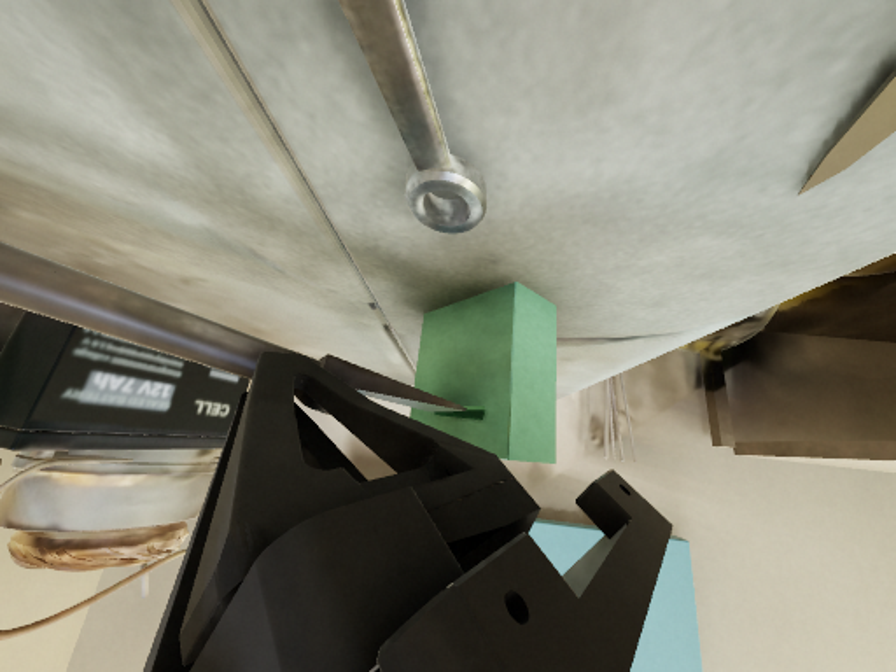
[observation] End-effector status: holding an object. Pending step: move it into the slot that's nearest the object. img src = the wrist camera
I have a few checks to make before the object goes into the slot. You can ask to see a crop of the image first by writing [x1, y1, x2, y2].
[180, 180, 530, 530]
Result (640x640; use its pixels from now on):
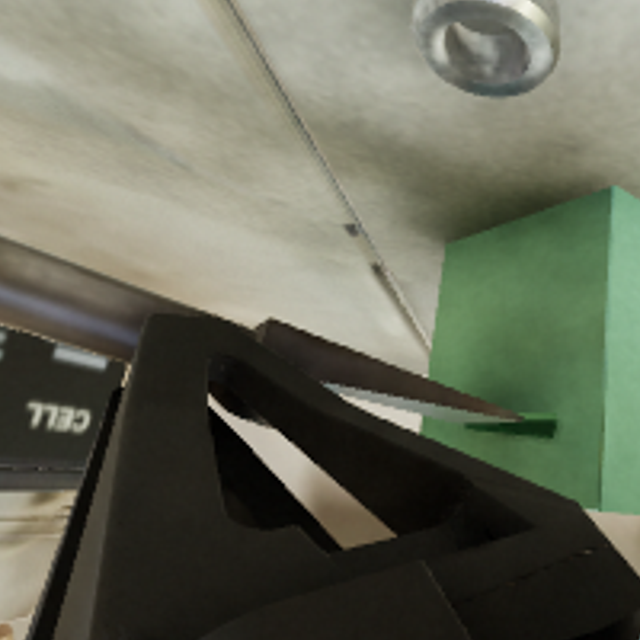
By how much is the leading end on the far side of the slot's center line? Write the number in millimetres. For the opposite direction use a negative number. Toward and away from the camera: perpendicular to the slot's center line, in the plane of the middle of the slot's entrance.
3.9
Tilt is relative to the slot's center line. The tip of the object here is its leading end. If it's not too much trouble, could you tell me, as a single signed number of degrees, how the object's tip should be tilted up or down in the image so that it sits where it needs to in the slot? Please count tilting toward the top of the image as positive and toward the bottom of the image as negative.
+6°
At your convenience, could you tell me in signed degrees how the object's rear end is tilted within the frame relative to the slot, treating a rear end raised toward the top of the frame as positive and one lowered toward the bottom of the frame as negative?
+6°
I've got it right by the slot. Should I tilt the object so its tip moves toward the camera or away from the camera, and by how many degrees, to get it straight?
Tip away from the camera, 9°
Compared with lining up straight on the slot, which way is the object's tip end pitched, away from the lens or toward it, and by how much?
Toward the lens, 9°
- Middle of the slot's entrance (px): [507, 424]
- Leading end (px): [487, 421]
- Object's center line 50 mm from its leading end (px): [294, 358]
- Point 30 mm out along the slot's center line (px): [406, 405]
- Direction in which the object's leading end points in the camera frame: [0.82, 0.37, 0.45]
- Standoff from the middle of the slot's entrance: 3.2 mm
